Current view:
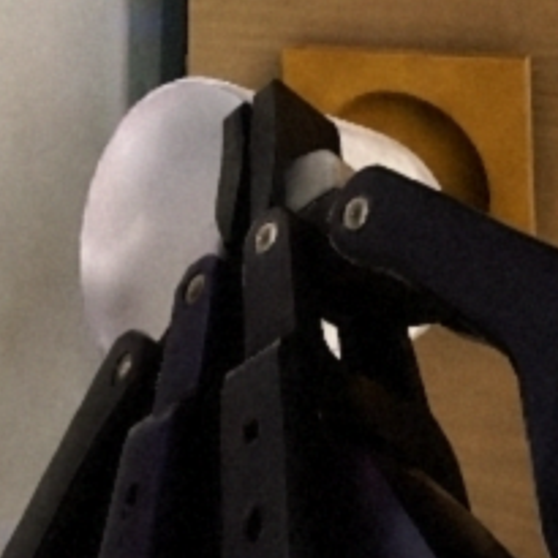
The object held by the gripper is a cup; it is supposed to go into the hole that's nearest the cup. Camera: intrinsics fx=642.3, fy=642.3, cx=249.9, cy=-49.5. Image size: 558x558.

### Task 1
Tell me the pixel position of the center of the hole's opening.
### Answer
(395, 180)
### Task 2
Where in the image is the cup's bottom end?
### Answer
(361, 233)
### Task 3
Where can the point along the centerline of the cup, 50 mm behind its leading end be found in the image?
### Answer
(266, 232)
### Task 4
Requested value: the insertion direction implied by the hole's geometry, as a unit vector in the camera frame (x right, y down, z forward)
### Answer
[0.46, 0.03, 0.89]
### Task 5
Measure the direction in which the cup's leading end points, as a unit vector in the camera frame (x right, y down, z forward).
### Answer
[0.63, 0.32, 0.71]
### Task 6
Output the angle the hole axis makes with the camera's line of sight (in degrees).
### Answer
23°
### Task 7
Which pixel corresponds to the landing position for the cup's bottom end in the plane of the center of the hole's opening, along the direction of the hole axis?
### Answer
(392, 196)
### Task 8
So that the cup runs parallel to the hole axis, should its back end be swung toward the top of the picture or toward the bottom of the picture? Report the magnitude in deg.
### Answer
down, 17°
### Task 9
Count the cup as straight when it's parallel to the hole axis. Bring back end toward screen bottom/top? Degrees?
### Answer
Toward screen bottom, 17°
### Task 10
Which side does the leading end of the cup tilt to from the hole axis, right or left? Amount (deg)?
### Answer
right, 14°
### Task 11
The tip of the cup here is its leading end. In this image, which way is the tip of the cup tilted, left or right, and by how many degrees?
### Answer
Right, 14 degrees
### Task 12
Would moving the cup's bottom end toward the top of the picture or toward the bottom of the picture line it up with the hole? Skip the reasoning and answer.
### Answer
up
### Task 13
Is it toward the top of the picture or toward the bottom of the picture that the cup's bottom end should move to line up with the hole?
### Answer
up
